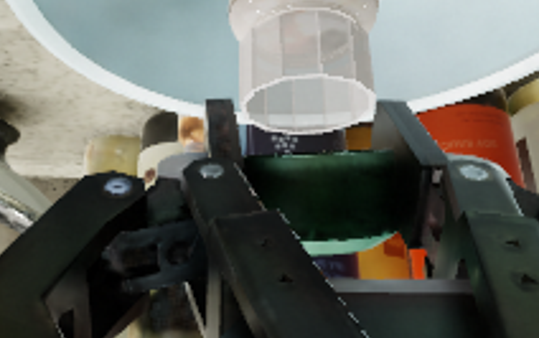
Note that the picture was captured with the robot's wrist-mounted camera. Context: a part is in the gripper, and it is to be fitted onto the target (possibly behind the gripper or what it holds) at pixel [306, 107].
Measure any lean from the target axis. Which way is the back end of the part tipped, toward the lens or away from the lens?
Away from the lens
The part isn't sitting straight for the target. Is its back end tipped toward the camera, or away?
Away
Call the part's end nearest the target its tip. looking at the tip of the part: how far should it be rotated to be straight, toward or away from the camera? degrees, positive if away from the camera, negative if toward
+22°
